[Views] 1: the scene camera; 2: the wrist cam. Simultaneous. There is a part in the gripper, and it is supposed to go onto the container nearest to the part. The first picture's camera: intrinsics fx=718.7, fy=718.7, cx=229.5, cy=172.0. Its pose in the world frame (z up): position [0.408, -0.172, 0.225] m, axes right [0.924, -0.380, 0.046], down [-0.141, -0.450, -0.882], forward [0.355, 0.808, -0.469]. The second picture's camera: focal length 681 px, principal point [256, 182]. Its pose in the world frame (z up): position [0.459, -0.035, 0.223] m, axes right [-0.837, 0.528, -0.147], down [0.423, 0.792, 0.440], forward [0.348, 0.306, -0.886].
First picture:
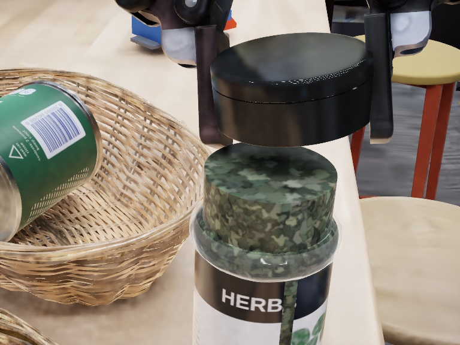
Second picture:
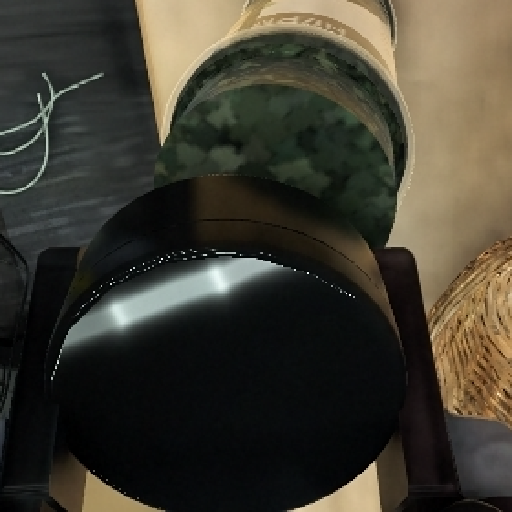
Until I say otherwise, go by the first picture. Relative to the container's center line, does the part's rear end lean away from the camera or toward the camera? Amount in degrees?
Away, 1°
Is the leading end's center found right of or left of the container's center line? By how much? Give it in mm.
Right, 6.0 mm
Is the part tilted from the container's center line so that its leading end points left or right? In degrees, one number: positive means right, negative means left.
+9
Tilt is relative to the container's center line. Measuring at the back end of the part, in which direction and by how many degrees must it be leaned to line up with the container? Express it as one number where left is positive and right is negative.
-9°
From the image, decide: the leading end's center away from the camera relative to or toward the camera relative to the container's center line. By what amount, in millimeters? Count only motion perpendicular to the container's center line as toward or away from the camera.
Away, 13.1 mm
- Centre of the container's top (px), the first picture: [270, 169]
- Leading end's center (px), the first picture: [294, 114]
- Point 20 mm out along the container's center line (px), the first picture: [275, 109]
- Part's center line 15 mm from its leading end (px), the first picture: [291, 69]
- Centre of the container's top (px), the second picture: [272, 201]
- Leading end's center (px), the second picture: [229, 312]
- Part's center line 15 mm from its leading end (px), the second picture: [227, 377]
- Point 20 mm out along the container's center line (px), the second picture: [254, 266]
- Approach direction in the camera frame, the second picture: [0.15, -0.44, 0.89]
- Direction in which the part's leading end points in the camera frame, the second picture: [-0.01, -0.45, 0.90]
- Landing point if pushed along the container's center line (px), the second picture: [243, 266]
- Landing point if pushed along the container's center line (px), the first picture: [291, 152]
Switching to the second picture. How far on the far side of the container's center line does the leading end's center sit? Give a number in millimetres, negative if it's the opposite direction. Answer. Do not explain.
+14.3
